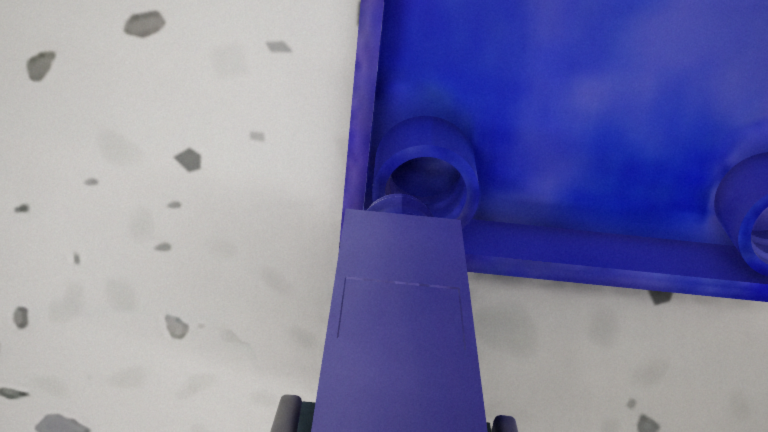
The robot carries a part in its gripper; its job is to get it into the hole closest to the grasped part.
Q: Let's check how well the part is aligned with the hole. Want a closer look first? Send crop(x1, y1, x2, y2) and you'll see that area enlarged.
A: crop(290, 90, 580, 380)
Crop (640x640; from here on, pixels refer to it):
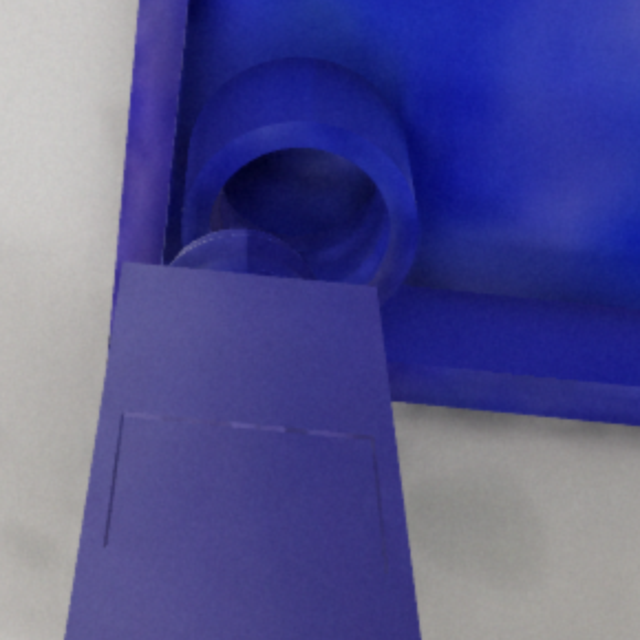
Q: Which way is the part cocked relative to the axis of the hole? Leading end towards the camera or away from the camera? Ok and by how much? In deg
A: away, 2°
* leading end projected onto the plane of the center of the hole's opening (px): (241,245)
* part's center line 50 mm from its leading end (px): (234,490)
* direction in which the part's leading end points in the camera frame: [0.02, -0.41, 0.91]
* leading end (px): (239,298)
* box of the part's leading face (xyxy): [160, 226, 317, 369]
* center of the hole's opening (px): (299,231)
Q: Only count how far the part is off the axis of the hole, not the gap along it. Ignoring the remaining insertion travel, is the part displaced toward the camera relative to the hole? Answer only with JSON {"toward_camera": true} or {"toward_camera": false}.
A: {"toward_camera": false}
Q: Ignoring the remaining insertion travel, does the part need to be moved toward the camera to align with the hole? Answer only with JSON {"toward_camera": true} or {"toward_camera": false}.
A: {"toward_camera": true}
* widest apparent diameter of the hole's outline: 182 px
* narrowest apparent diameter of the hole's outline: 164 px
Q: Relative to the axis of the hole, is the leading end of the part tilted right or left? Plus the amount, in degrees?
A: 0°
